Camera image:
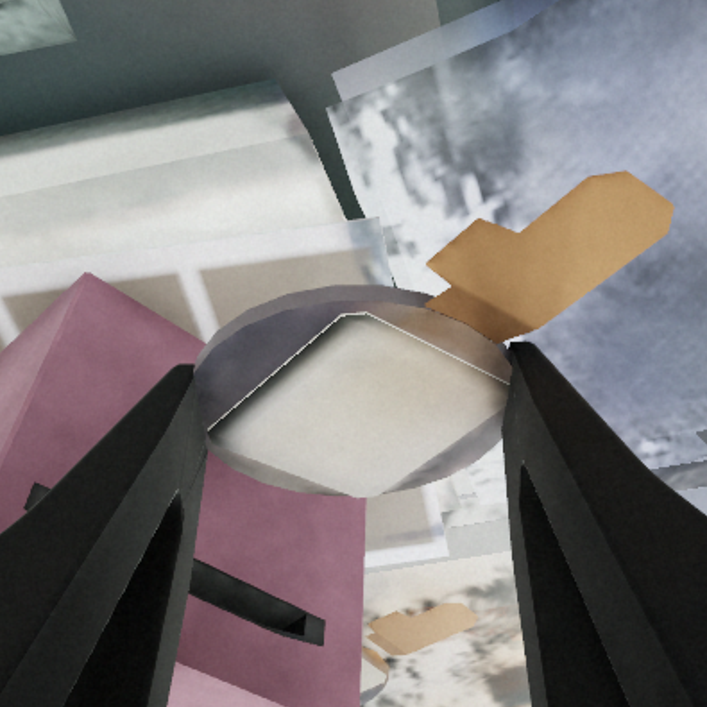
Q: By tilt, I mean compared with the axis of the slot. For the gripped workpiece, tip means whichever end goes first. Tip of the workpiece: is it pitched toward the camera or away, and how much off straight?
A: Away, 10°

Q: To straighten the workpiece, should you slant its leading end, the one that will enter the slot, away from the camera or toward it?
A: toward

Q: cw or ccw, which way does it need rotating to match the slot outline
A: cw

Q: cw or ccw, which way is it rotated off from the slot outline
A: ccw

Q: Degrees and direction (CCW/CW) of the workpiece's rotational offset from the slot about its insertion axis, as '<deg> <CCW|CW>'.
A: 5 CCW

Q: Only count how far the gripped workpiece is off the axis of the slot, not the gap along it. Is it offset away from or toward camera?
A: Away

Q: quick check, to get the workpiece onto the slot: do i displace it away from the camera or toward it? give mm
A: toward the camera, 3.9 mm

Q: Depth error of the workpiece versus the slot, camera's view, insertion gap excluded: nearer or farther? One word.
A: farther

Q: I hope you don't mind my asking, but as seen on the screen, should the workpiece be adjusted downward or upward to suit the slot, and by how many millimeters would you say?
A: Downward, 4.3 mm

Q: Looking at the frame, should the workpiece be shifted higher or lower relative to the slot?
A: Lower
